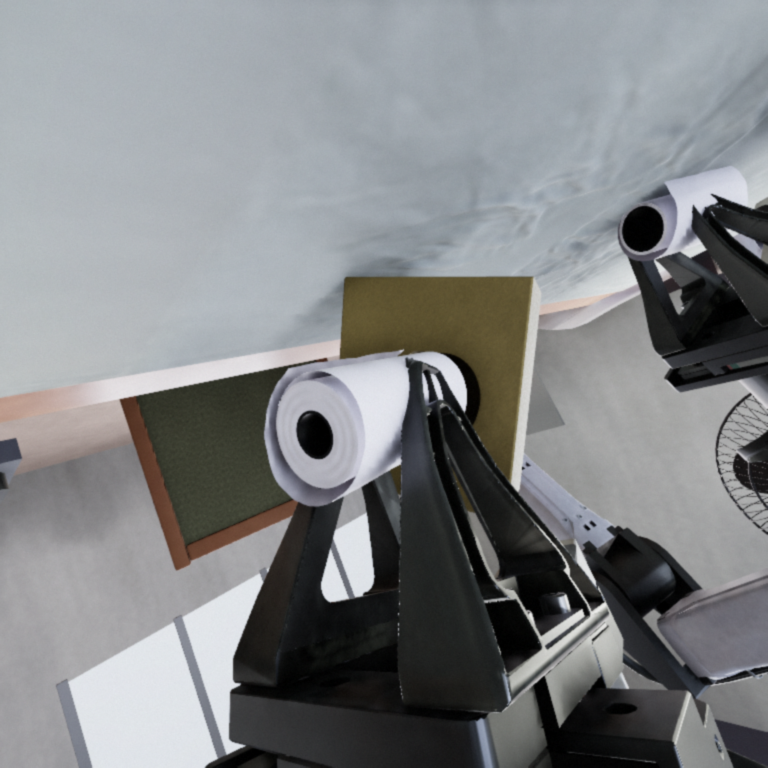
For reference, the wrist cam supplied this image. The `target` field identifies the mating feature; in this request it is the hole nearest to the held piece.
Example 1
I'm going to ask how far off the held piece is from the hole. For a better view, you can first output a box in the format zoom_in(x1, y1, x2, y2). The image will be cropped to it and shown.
zoom_in(210, 250, 520, 560)
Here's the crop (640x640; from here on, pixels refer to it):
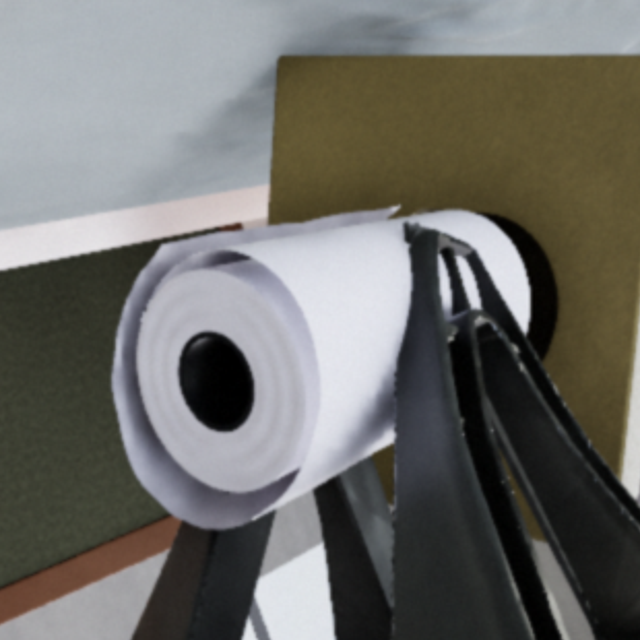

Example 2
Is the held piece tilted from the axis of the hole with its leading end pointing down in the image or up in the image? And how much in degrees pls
1° up

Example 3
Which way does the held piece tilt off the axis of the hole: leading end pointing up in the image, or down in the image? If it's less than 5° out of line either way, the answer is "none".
none

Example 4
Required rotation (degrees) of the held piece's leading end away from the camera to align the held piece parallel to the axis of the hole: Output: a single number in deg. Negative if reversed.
+10

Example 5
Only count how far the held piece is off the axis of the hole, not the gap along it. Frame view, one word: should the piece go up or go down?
down

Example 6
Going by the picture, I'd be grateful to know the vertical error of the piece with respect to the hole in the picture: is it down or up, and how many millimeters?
Up, 2.1 mm

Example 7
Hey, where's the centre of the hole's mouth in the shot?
x=452, y=315

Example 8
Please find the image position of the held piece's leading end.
x=433, y=309

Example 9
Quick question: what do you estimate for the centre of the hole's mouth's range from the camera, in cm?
15.2 cm

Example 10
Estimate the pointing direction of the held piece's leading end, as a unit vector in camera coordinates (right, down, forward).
[0.55, -0.14, 0.82]

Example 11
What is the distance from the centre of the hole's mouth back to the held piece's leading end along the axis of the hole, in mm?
7.2

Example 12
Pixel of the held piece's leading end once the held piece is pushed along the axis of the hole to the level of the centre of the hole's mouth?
x=447, y=305

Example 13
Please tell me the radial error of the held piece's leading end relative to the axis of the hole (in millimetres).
2.1
